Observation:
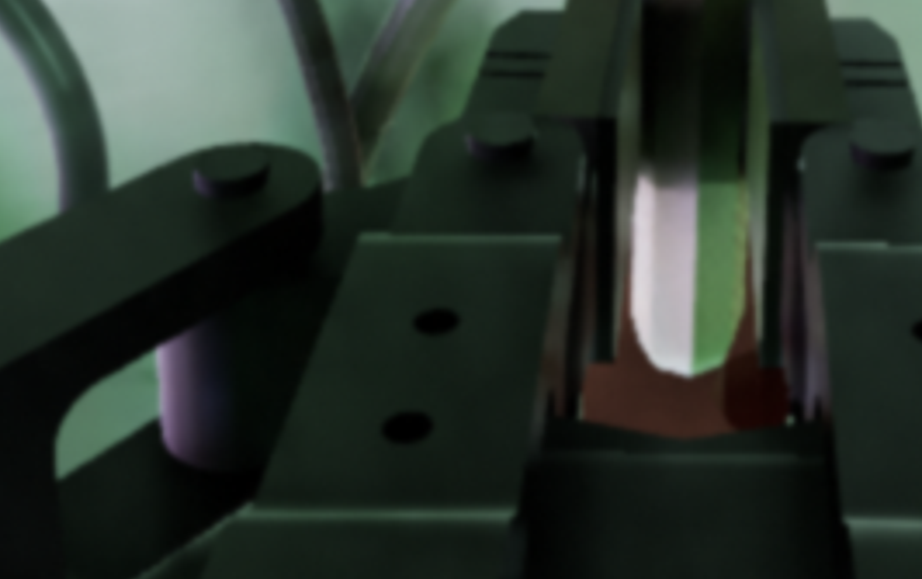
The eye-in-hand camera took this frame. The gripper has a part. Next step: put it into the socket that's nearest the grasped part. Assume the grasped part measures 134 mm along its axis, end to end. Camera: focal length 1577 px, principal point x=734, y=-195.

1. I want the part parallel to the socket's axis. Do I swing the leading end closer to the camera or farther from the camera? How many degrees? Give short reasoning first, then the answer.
If it were straight, the part would be seen about 48° from end-on
It's seen about 50° from end-on
Its rear end leans 50 - 48 = 2° farther from the camera, so its leading end points closer to the camera
Answer: farther, 2 deg
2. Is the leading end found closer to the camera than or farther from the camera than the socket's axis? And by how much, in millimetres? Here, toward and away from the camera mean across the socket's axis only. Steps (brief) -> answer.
Leading end at x=687, y=341, socket at x=768, y=391
Gap along the axis ≈ 11.1 mm
Pushed straight in, it lands at x=688, y=419
Its miss has a component of 28.8 px closer to the camera
Scale that way ≈ 6.65 px/mm
Offset = 28.8 / 6.65 = 4.3 mm
Answer: closer, 4.3 mm
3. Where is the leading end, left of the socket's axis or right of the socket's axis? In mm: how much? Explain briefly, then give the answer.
Leading end at x=687, y=341, socket at x=768, y=391
Gap along the axis ≈ 11.1 mm
Pushed straight in, it lands at x=688, y=419
Its miss has a component of 80.5 px left
Scale that way ≈ 8.94 px/mm
Offset = 80.5 / 8.94 = 9.0 mm
Answer: left, 9.0 mm
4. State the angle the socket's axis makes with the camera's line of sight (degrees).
46 deg
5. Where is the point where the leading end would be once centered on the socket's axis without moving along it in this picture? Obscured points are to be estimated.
x=769, y=313
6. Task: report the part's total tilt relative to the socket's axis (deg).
2 deg
